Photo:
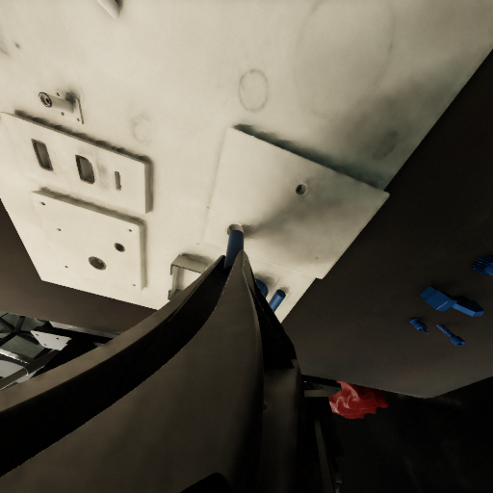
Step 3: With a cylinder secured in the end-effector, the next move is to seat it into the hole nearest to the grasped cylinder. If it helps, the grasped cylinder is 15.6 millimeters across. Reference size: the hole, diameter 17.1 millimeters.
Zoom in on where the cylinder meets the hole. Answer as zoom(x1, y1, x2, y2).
zoom(210, 190, 310, 290)
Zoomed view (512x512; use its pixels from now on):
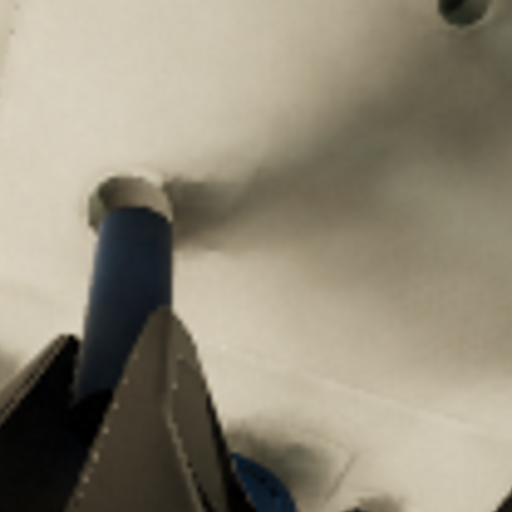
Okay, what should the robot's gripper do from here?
Tilt the cylinder's rear end 6° to the left and 9° nearer to the camera, pivoting on its leading end. Shift the cylinder 2.7 mm to the left and 1.7 mm nearer to the camera. Then guide it straight in.
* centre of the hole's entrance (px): [128, 214]
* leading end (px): [136, 236]
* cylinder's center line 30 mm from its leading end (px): [127, 339]
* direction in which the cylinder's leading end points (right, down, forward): [0.00, -0.64, 0.77]
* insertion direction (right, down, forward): [0.06, -0.49, 0.87]
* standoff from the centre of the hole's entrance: 5.2 mm
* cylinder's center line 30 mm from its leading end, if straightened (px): [114, 312]
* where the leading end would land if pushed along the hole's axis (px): [139, 225]
